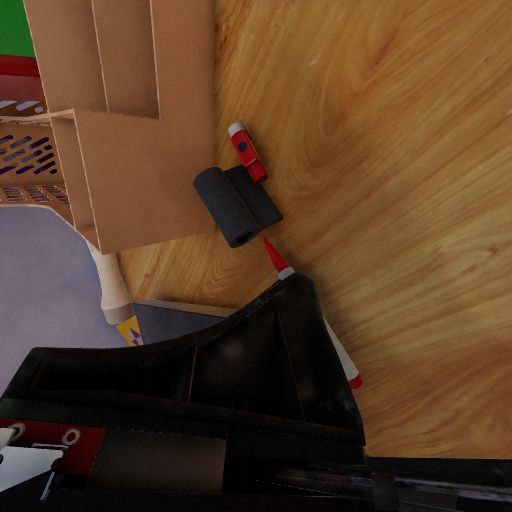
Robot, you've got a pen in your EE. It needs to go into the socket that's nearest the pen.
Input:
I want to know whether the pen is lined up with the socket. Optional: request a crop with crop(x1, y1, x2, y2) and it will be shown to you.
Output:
crop(210, 190, 310, 290)
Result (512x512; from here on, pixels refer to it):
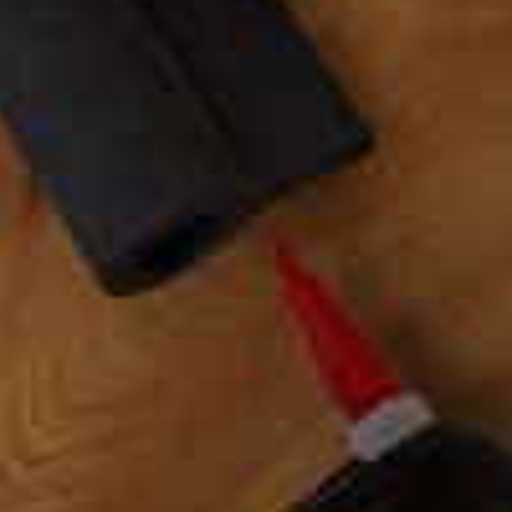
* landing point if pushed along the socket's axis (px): (252, 210)
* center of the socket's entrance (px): (180, 244)
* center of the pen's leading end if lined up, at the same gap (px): (206, 285)
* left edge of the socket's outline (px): (138, 271)
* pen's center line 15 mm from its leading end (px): (341, 350)
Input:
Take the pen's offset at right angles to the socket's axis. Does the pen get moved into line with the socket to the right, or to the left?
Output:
left
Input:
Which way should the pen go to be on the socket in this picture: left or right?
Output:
left
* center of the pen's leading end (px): (277, 249)
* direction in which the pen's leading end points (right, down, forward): [-0.50, -0.82, 0.27]
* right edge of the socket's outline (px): (222, 217)
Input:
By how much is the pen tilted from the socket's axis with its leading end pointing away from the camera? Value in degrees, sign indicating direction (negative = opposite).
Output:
2
